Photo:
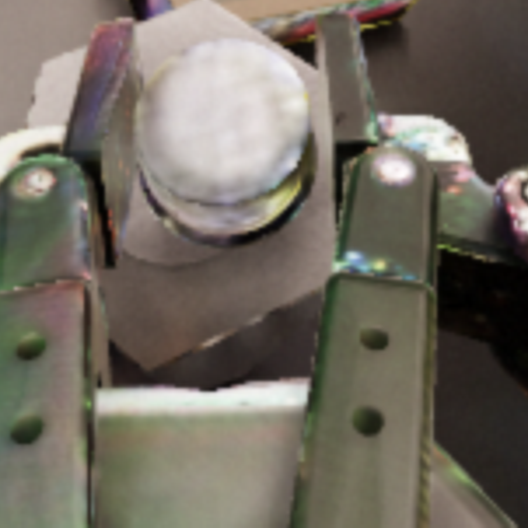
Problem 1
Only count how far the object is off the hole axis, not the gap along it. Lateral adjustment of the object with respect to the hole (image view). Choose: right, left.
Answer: Left

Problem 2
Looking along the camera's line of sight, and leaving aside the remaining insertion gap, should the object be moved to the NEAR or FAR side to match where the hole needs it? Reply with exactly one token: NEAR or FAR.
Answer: FAR

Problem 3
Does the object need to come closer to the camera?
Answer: No.

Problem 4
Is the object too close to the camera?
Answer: Yes.

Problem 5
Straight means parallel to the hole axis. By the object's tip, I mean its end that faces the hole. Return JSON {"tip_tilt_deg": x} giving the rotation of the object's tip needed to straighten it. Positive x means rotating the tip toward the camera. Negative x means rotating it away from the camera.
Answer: {"tip_tilt_deg": -6.2}

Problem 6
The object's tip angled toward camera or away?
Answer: toward

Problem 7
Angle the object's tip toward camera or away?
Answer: away
